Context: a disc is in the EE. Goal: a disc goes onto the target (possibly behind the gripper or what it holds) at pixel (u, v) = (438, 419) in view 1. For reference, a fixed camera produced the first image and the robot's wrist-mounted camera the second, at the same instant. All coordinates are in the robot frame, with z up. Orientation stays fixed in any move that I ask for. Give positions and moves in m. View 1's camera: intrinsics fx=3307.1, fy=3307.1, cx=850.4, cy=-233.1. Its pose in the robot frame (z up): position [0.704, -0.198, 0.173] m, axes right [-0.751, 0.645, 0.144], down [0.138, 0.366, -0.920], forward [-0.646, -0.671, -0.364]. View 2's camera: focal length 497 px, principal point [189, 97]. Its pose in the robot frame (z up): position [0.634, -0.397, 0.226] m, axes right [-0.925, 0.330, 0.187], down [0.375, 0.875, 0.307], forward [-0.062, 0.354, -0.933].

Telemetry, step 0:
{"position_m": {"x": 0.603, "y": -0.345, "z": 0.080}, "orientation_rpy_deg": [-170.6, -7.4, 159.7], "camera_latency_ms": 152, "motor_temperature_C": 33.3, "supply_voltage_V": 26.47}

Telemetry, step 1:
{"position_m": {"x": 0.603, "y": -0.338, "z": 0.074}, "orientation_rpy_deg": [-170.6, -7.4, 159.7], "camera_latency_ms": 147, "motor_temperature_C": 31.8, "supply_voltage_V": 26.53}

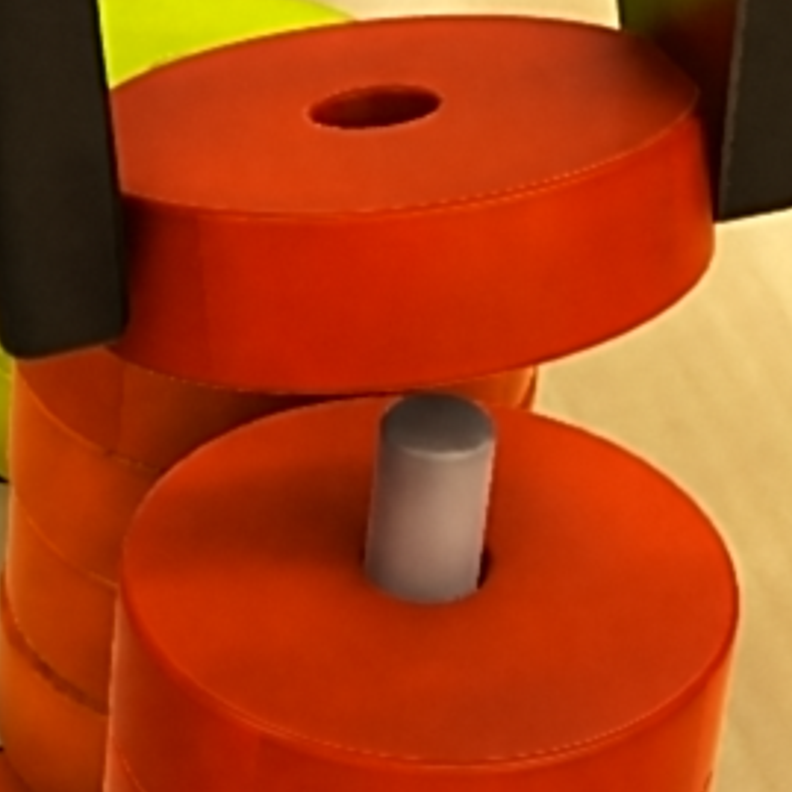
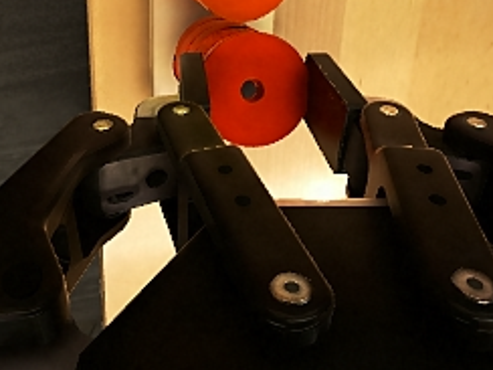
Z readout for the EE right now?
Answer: 0.074
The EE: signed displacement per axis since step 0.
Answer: {"x": 0.000, "y": 0.007, "z": -0.006}
